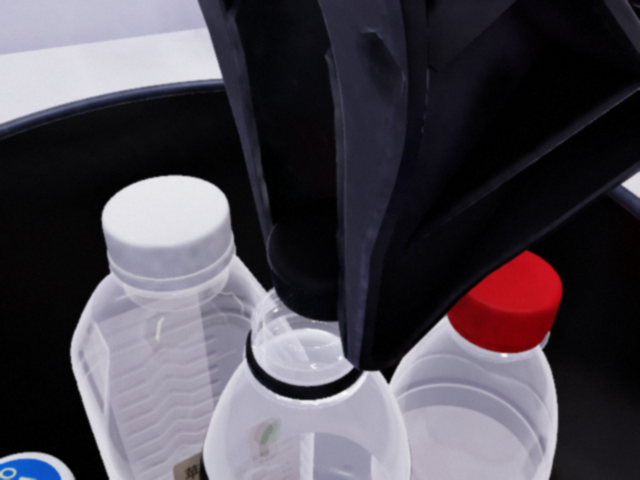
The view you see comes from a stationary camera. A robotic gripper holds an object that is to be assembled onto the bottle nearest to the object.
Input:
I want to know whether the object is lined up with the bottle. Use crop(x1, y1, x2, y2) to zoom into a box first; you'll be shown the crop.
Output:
crop(190, 190, 480, 480)
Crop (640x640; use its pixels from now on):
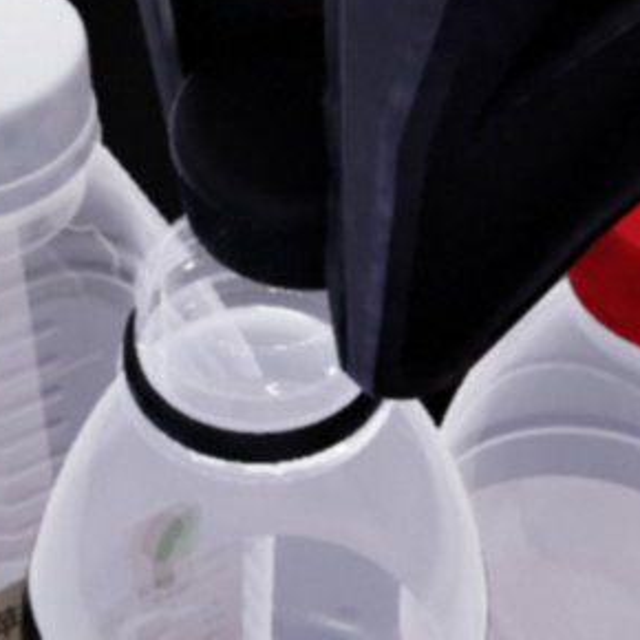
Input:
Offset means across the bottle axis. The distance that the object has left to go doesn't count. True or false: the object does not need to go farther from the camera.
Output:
True
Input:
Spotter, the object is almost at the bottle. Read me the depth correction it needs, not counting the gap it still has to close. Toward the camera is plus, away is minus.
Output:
+3.8 mm
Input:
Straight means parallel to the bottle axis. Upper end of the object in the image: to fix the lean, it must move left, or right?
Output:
right
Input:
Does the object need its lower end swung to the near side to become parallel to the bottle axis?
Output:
yes
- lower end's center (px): (324, 181)
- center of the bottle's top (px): (260, 268)
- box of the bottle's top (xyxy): [146, 193, 375, 356]
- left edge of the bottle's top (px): (145, 264)
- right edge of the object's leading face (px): (467, 172)
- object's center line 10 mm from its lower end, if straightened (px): (328, 106)
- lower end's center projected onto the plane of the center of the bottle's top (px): (320, 246)
